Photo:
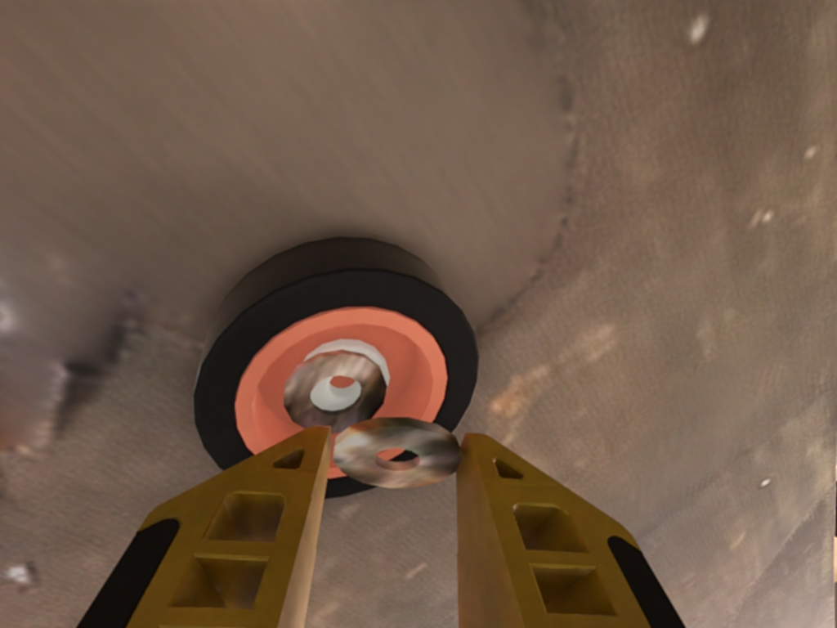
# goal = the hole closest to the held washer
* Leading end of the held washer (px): [397, 450]
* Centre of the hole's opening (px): [346, 401]
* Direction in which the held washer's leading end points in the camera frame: [0.00, -0.71, 0.70]
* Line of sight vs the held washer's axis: 61°
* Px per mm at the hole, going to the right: 4.2
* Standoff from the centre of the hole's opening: 11.9 mm
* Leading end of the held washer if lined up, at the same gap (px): [352, 436]
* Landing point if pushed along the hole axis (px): [387, 416]
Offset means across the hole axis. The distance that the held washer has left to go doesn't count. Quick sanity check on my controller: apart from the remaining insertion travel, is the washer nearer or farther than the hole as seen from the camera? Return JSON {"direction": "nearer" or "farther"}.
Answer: {"direction": "farther"}
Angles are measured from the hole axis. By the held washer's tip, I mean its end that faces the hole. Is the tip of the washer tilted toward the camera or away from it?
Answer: toward
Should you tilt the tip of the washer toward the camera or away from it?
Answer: away
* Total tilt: 21°
